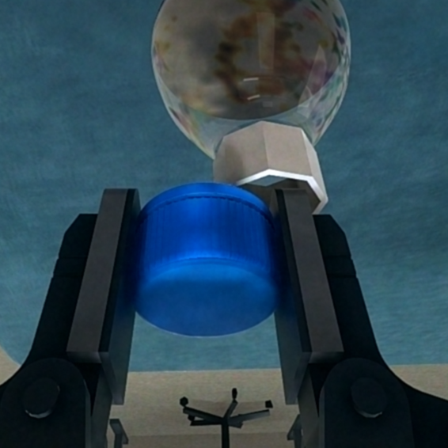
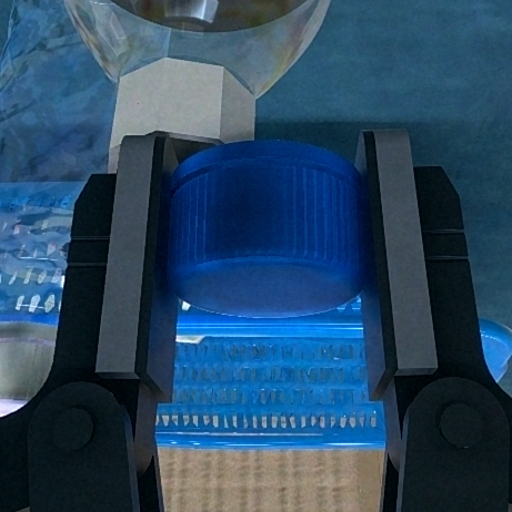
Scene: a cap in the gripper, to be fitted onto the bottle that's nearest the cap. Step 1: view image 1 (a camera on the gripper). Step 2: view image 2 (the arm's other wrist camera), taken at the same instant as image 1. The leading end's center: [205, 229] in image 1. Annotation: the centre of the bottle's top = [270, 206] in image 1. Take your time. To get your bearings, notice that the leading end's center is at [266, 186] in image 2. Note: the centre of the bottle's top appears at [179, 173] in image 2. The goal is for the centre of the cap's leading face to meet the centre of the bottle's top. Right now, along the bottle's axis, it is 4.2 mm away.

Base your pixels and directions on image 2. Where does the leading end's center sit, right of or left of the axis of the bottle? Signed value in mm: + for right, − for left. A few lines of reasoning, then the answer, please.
Leading end at [266, 186], bottle at [179, 173]
Gap along the axis ≈ 4.2 mm
Pushed straight on, it lands at [266, 164]
Its miss has a component of 86.6 px right
Scale that way ≈ 6.03 px/mm
Offset = 86.6 / 6.03 = 14.4 mm
=> 14.4

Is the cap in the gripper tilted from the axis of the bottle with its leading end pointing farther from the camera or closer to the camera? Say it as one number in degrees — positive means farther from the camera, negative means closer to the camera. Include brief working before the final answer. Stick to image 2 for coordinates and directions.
Leading end at [266, 186]
10 mm back along its center line: [266, 244]
If it were straight, that would be at [265, 241]
The difference has a component of 2.5 px farther from the camera
At about 2.94 px/mm, that's 2.5 / 2.94 = 0.9 mm
Its back end leans asin(0.9 / 10) = 5° that way, so its leading end points closer to the camera
=> -5

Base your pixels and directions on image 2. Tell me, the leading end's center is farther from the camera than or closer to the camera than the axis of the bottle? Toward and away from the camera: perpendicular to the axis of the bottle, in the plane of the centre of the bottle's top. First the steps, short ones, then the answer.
Image 2: leading end at [266, 186], bottle at [179, 173]
Image 1: leading end at [205, 229], bottle at [270, 206]
Let g be the gap along the axis, d the offset away from image 2's camera, and s the offset to the right in image 2
s ≈ 14.4 mm
In image 2 it looks 0.7 mm out along the axis: 0.85 g + 0.53 d - 0.04 s = 0.7
In image 1 it looks 3.4 mm out along the axis: 0.81 g - 0.56 d - 0.17 s = 3.4
Solving: g = 4.2 mm, d = -4.3 mm
=> closer
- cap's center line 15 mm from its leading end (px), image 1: [205, 290]
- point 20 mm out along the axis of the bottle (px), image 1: [282, 289]
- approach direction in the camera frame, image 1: [-0.02, -0.72, 0.69]
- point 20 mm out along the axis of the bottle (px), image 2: [169, 283]
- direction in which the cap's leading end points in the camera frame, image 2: [0.01, -0.90, 0.43]
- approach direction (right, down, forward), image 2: [0.02, -0.86, 0.51]
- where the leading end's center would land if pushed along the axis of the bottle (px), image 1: [204, 214]

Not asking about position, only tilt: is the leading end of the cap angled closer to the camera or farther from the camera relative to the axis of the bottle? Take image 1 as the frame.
farther

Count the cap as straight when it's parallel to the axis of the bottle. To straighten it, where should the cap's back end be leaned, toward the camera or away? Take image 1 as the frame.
It should be leaned away from the camera.
